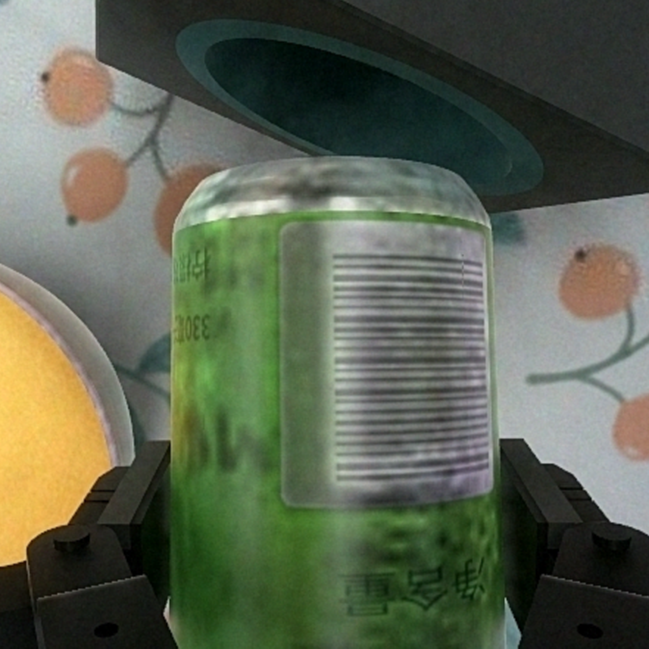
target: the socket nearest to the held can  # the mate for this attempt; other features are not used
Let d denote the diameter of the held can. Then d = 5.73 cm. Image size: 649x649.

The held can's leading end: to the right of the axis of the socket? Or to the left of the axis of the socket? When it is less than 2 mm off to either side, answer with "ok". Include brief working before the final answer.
Leading end at (329, 188), socket at (354, 120)
Gap along the axis ≈ 13.0 mm
Pushed straight in, it lands at (354, 124)
Its miss has a component of 1.6 px right
Scale that way ≈ 5.44 px/mm
Offset = 1.6 / 5.44 = 0.3 mm
Answer: ok
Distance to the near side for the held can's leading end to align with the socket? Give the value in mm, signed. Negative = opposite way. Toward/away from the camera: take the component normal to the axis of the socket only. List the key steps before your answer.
Leading end at (329, 188), socket at (354, 120)
Gap along the axis ≈ 13.0 mm
Pushed straight in, it lands at (354, 124)
Its miss has a component of 3.8 px to the far side
Scale that way ≈ 1.53 px/mm
Offset = 3.8 / 1.53 = 2.5 mm
Answer: 2.5
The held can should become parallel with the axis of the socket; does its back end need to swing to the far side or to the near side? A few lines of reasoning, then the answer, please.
If it were straight, the held can would be seen about 79° from end-on
It's seen about 78° from end-on
Its back end leans 79 - 78 = 1° to the near side, so its leading end points to the far side
Answer: Far side
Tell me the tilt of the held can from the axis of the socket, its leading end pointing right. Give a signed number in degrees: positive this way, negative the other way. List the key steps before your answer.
Leading end at (329, 188)
50 mm back along its center line: (333, 465)
If it were straight, that would be at (231, 445)
The difference has a component of 102.0 px right
At about 5.61 px/mm, that's 102.0 / 5.61 = 18.2 mm
Its back end leans asin(18.2 / 50) = 21° that way, so its leading end points left
Answer: -21
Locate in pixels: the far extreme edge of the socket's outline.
(341, 155)
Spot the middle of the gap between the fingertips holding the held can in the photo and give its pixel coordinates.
(332, 492)
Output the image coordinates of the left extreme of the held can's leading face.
(193, 188)
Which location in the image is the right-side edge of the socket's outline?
(504, 177)
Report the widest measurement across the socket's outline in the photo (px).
326
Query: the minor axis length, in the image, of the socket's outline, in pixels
95
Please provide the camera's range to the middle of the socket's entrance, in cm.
14.9 cm
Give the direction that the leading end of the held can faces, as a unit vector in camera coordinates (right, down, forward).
[-0.01, -0.99, 0.11]
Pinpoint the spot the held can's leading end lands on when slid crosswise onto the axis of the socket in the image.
(329, 185)
